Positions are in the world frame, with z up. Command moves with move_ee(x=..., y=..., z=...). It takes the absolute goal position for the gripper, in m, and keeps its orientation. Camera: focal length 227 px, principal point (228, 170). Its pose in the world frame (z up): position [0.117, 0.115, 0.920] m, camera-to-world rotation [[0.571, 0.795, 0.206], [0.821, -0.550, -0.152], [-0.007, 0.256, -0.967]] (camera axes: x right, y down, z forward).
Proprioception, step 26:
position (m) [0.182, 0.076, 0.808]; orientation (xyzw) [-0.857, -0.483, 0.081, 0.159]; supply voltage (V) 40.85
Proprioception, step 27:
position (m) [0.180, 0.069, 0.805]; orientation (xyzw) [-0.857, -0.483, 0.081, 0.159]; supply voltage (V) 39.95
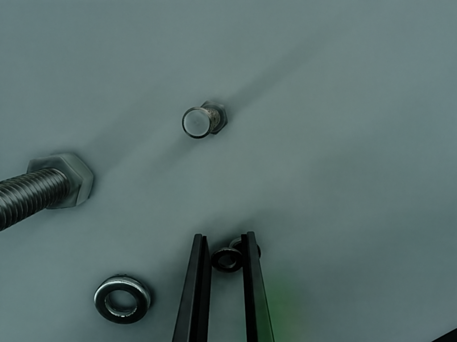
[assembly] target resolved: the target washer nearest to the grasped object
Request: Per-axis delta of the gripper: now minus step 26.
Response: [-0.002, -0.007, -0.003]
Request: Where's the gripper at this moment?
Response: [0.180, 0.069, 0.805]
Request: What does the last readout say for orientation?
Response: [-0.857, -0.483, 0.081, 0.159]
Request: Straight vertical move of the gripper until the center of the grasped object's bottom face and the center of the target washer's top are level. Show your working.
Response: Now at [0.180, 0.069, 0.805]
Move by [0.000, 0.000, -0.004]
x: 0.180 + 0.000 = 0.180
y: 0.069 + 0.000 = 0.069
z: 0.805 - 0.004 = 0.801
Answer: move_ee(x=0.180, y=0.069, z=0.801)
